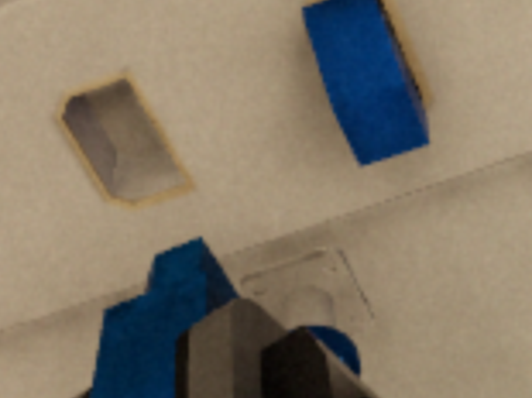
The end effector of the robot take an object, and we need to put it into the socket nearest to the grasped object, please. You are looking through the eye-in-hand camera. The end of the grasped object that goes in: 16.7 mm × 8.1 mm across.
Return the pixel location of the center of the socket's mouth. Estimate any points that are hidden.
x=121, y=146

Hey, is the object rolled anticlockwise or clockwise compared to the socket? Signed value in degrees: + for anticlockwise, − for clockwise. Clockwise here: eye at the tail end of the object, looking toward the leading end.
3

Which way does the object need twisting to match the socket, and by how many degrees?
Clockwise, 3°

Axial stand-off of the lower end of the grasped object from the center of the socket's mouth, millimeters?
34 mm

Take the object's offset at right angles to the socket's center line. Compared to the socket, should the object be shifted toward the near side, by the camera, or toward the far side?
Toward the far side, 3 mm.

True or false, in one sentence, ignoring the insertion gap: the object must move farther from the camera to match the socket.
True, it must move farther from the camera.

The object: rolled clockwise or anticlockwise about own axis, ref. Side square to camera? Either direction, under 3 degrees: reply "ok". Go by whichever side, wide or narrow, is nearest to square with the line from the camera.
anticlockwise

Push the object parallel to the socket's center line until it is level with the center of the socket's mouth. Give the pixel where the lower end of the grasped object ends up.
x=205, y=132

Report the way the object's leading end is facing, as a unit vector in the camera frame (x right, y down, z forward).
[0.07, -0.47, 0.88]

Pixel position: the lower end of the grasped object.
x=204, y=301

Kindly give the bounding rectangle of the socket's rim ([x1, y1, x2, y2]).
[63, 81, 185, 202]

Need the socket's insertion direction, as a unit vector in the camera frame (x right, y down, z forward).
[0.04, -0.48, 0.88]

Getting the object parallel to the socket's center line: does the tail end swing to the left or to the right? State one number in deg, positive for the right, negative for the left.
1
